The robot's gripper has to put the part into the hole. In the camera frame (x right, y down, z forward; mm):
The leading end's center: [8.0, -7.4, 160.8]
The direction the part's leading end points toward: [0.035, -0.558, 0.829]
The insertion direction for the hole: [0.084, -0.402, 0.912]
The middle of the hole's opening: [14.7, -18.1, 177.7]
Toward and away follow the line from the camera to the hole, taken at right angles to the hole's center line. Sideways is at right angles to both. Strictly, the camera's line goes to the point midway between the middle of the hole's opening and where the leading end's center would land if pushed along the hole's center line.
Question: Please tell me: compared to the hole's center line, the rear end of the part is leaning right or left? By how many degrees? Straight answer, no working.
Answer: right, 3.1°
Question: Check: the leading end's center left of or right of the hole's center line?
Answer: left
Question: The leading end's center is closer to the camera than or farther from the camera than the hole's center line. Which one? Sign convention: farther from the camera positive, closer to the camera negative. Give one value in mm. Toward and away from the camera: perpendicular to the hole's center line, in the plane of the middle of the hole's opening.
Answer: 3
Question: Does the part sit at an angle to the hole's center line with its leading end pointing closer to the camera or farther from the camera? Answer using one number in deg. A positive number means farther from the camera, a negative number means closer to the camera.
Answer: -10.1
